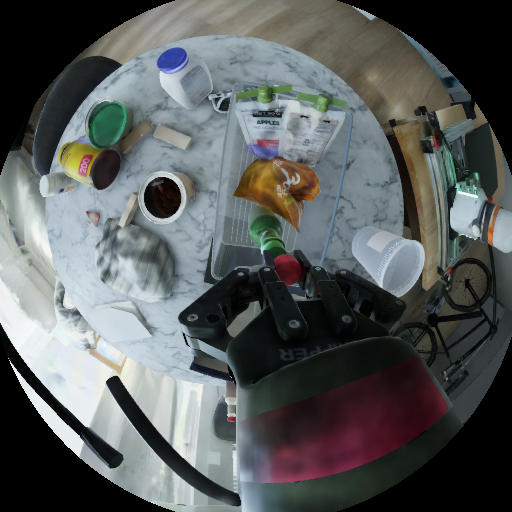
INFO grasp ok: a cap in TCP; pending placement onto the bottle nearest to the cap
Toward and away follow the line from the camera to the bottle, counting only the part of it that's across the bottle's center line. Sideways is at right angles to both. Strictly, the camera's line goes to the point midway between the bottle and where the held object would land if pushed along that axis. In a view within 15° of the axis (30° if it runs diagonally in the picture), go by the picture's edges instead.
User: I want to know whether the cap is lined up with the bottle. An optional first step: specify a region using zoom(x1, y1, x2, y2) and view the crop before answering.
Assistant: zoom(230, 220, 330, 320)
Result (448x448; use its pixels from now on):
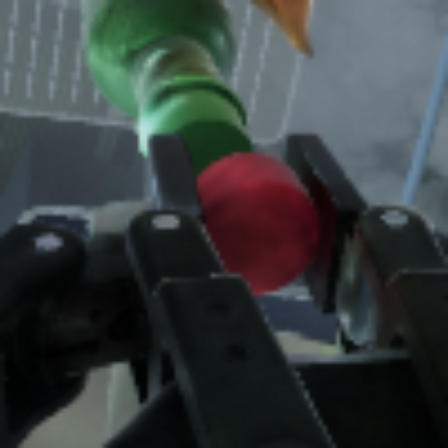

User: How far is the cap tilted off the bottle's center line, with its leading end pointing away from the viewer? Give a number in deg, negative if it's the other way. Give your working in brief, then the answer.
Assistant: If it were straight, the cap would be seen about 30° from end-on
It's seen about 30° from end-on
Its tail end leans 30 - 30 = 0°
Final answer: 0

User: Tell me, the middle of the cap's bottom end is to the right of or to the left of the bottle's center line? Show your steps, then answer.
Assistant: Leading end at (244, 208), bottle at (206, 164)
Gap along the axis ≈ 19.3 mm
Pushed straight on, it lands at (226, 167)
Its miss has a component of 17.3 px to the right
Scale that way ≈ 4.67 px/mm
Offset = 17.3 / 4.67 = 3.7 mm
Final answer: Right

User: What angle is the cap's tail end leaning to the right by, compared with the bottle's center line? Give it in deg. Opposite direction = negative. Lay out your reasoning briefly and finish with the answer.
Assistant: Leading end at (244, 208)
10 mm back along its center line: (255, 233)
If it were straight, that would be at (254, 233)
The difference has a component of 0.3 px to the right
At about 5.46 px/mm, that's 0.3 / 5.46 = 0.1 mm
Its tail end leans asin(0.1 / 10) = 1° that way, so its leading end points to the left
Final answer: 1

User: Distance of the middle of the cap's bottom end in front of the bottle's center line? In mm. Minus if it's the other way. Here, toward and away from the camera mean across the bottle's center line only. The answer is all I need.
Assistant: -2.2

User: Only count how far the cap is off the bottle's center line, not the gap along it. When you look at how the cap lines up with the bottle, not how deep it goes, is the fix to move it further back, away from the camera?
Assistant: No

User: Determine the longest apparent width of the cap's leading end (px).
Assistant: 124 px

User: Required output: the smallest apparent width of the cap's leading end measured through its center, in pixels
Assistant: 105 px

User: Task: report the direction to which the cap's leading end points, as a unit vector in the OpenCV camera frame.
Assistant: [-0.07, -0.41, 0.91]

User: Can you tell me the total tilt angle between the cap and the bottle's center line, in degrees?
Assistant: 0°
